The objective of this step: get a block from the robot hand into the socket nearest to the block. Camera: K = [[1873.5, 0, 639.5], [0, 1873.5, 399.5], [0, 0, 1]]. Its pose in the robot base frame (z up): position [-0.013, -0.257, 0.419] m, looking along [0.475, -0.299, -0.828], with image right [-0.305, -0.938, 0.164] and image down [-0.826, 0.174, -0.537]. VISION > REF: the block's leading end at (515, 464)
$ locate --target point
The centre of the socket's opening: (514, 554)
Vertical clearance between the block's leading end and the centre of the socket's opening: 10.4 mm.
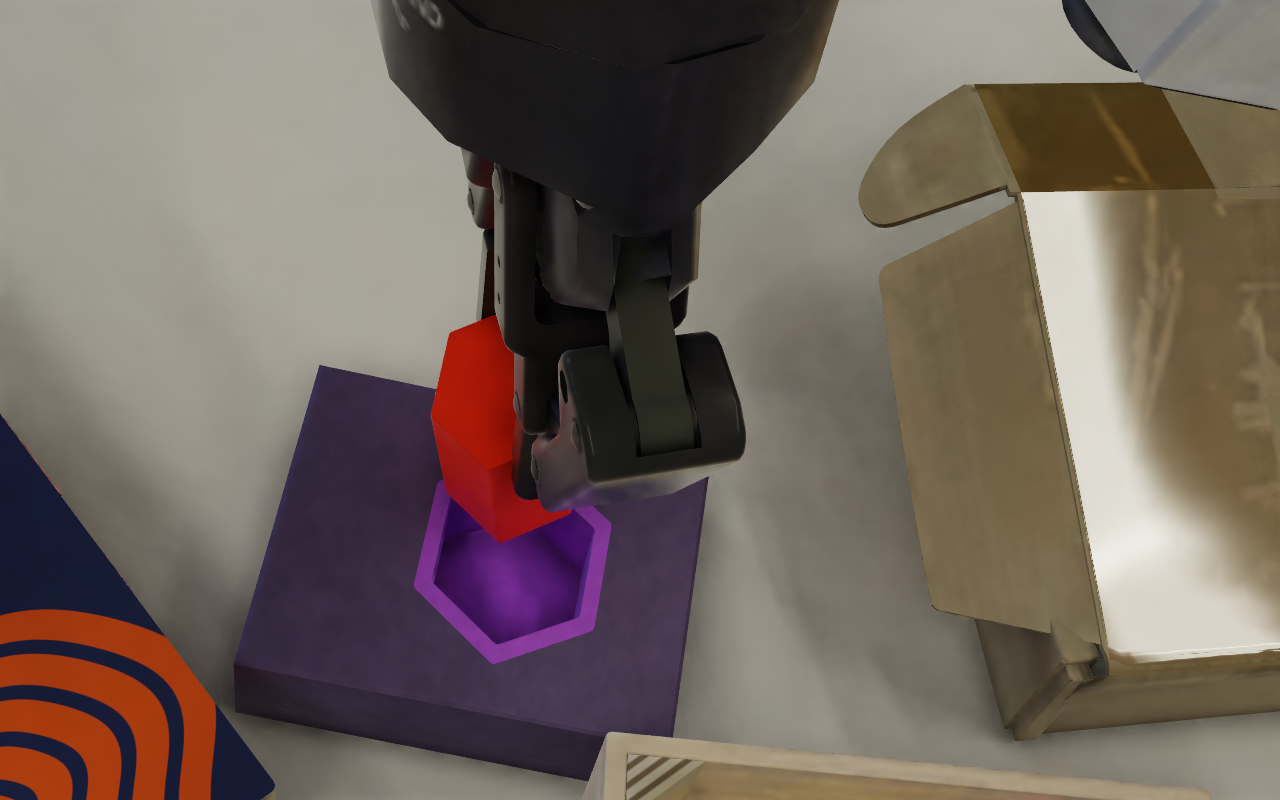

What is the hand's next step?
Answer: Swing the block's back end 8.2 degrees right and 6.2 degrees farther from the camera, pivoting on its lower end. Move the block 4.3 mm right and 18.1 mm closer to the camera. Then push it straight in.
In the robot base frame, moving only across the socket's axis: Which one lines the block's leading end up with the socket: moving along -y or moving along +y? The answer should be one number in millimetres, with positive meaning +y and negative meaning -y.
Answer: 4.3
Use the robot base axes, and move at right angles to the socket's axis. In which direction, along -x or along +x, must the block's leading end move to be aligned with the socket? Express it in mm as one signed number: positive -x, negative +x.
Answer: 18.1
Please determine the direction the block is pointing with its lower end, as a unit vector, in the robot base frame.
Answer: [0.03, -0.18, -0.98]
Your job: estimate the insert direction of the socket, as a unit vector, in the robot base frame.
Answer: [0.00, 0.00, -1.00]
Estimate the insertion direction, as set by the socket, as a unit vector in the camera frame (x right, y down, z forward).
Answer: [-0.16, 0.54, 0.83]
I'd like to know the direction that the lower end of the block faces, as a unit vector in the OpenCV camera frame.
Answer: [-0.01, 0.47, 0.88]
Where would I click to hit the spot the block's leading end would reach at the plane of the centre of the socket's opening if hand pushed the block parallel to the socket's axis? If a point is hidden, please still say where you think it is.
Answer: (511, 486)
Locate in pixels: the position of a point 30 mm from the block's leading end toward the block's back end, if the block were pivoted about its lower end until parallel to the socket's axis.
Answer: (530, 396)
